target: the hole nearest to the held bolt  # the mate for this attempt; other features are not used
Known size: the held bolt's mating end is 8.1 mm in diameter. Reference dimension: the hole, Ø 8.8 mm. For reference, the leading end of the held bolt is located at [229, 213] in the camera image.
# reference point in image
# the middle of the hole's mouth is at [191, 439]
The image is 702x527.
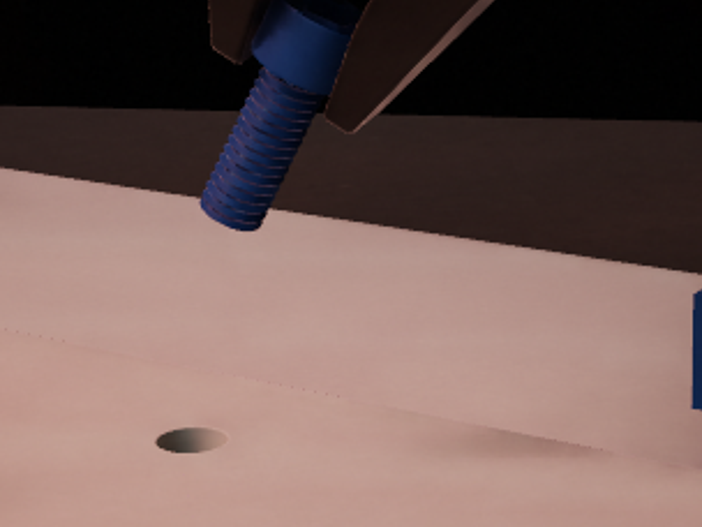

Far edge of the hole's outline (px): [191, 426]
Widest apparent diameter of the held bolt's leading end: 68 px
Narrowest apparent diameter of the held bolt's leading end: 27 px
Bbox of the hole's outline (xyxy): [156, 426, 227, 452]
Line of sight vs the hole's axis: 69°
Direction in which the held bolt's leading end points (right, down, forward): [-0.42, 0.80, 0.43]
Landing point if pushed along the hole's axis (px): [242, 460]

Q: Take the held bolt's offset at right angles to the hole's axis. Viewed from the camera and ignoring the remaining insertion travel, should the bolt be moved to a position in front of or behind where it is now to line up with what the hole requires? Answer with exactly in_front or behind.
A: behind

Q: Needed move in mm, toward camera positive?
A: -8.3 mm

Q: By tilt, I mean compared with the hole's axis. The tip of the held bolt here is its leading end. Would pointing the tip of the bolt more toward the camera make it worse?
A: No

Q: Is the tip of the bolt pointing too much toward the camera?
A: No

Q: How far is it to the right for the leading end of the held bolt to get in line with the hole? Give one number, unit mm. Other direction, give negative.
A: -6.2

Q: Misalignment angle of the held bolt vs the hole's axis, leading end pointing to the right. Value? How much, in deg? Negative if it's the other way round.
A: -26

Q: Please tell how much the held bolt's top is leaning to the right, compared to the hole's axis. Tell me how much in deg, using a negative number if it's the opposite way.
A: 26
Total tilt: 28°
